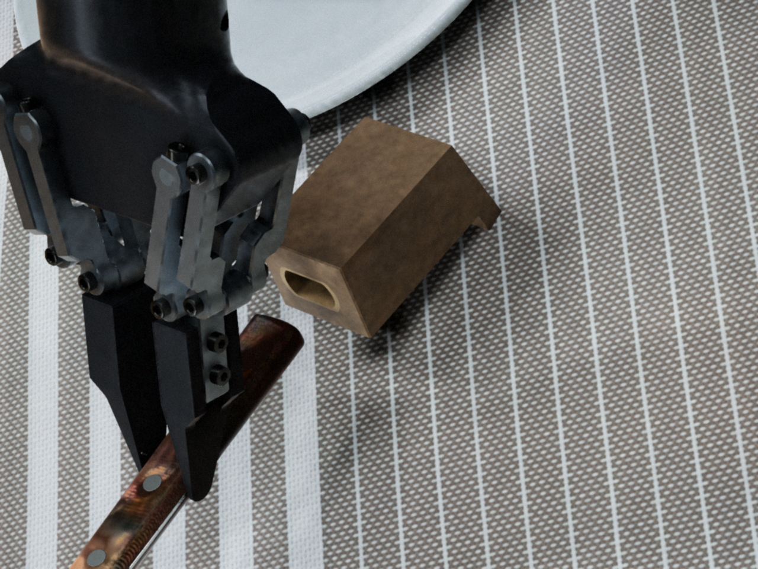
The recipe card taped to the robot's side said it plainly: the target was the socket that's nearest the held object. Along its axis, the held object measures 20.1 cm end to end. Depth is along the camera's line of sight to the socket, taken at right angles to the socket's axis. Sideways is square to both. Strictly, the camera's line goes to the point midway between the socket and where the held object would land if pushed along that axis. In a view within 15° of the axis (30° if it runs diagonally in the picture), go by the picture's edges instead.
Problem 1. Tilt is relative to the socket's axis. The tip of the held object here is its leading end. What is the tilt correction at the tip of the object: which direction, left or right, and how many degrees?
Right, 5°

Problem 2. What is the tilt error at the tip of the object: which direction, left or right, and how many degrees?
Left, 5°

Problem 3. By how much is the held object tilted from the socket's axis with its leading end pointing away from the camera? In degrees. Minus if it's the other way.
-1
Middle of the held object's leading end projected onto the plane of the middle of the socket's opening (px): [302, 302]
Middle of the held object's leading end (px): [283, 324]

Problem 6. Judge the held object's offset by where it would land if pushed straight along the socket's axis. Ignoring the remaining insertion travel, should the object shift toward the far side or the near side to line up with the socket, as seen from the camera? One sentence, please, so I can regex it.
It should shift toward the near side.

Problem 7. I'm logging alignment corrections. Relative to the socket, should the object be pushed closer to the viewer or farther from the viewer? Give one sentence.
It should be pushed closer to the viewer.
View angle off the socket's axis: 66 degrees
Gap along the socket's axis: 9.3 mm
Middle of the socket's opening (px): [309, 289]
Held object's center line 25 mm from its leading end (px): [235, 389]
